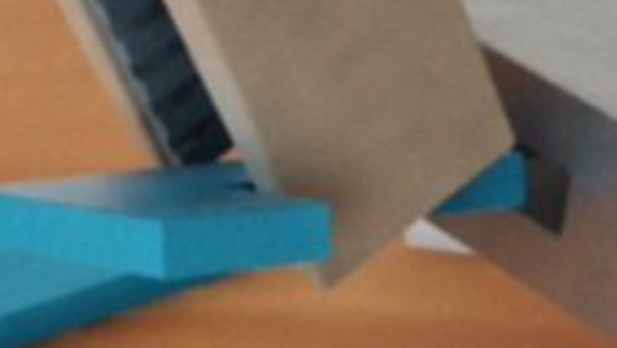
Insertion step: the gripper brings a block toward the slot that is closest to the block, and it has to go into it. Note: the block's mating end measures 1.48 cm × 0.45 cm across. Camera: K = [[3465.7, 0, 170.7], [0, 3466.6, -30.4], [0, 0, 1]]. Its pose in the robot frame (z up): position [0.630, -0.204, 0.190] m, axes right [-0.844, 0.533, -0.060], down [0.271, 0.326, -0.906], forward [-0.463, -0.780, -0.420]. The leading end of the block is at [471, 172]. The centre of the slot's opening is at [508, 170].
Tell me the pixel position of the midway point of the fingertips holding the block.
[314, 128]

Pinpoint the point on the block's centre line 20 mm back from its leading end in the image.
[276, 193]

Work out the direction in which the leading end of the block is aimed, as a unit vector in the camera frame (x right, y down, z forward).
[0.85, -0.06, 0.52]

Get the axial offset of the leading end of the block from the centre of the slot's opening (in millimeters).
3.9

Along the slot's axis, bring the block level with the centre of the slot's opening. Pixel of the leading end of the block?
[506, 167]

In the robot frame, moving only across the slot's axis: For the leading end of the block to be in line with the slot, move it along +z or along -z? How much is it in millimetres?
0.2 mm -z

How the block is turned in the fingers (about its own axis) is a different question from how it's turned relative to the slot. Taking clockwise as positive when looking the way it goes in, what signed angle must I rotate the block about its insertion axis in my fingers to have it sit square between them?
16°

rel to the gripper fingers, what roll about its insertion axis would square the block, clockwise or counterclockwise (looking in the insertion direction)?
clockwise

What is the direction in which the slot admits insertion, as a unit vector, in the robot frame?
[-0.98, 0.00, -0.21]

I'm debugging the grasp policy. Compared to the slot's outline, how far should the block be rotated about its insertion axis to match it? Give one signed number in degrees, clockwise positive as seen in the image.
17°

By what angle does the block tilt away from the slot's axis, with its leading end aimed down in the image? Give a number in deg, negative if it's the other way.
1

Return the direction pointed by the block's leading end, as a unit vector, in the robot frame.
[-0.98, 0.03, -0.22]

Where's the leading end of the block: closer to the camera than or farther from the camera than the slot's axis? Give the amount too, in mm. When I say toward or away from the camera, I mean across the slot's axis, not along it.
0.1 mm farther
